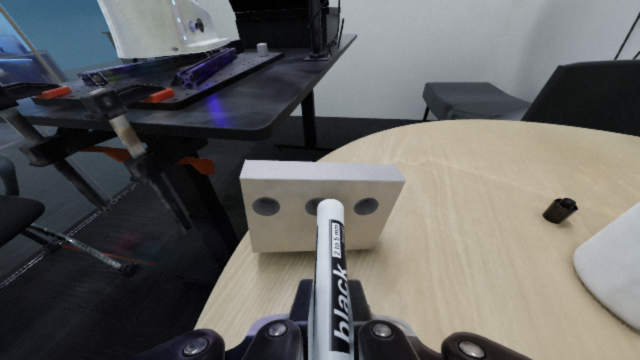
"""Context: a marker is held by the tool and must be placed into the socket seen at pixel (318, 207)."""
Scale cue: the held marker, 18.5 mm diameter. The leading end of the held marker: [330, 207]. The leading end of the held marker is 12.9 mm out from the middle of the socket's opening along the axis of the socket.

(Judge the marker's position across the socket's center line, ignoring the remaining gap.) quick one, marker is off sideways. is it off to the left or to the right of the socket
to the right
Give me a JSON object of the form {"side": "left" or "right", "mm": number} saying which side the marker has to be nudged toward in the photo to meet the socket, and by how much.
{"side": "left", "mm": 9.1}
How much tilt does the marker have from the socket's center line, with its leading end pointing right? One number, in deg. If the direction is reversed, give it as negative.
8
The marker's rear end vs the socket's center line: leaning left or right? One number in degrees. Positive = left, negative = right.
8
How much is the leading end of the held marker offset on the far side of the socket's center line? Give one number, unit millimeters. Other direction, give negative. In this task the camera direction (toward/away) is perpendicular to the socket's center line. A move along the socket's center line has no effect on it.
-10.9
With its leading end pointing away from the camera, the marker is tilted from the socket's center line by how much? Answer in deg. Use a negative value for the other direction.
1
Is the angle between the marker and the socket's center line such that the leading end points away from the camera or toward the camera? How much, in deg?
1° away
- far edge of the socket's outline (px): [319, 215]
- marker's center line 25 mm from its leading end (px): [330, 237]
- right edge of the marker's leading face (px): [343, 207]
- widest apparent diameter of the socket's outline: 26 px
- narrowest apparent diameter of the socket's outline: 18 px
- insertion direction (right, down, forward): [-0.10, -0.63, 0.77]
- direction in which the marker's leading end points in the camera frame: [0.04, -0.63, 0.78]
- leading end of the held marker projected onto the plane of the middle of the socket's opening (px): [328, 195]
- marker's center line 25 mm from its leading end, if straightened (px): [336, 237]
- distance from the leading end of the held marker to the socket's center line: 14.2 mm
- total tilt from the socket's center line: 8°
